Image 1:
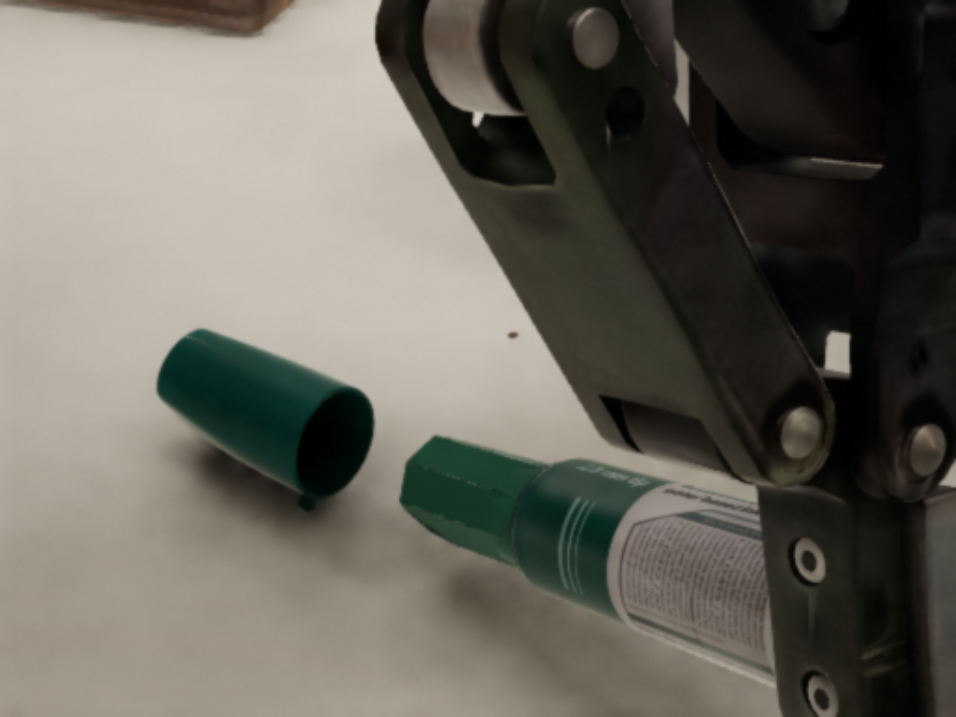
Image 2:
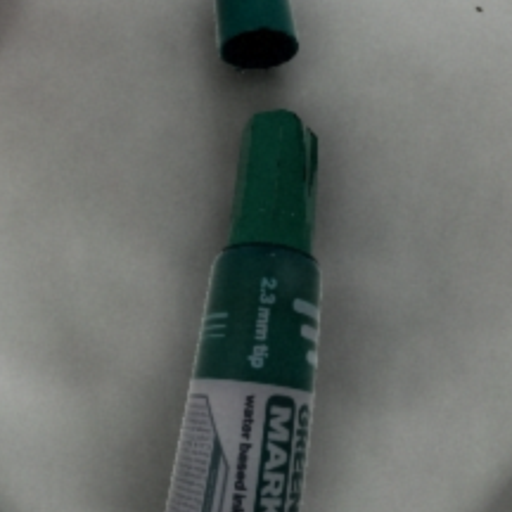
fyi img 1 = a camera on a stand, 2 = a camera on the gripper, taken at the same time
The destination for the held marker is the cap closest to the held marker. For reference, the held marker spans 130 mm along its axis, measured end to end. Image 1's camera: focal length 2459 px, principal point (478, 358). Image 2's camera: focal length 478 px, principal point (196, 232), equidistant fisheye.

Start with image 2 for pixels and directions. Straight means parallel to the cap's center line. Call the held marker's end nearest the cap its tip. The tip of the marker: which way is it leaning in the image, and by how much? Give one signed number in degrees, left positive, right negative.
-10°

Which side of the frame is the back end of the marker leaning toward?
Left

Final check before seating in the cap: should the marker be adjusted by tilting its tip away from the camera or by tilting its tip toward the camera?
It should be adjusted by tilting its tip 16° toward the camera.

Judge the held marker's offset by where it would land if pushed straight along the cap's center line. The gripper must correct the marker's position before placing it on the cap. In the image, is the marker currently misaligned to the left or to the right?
To the right
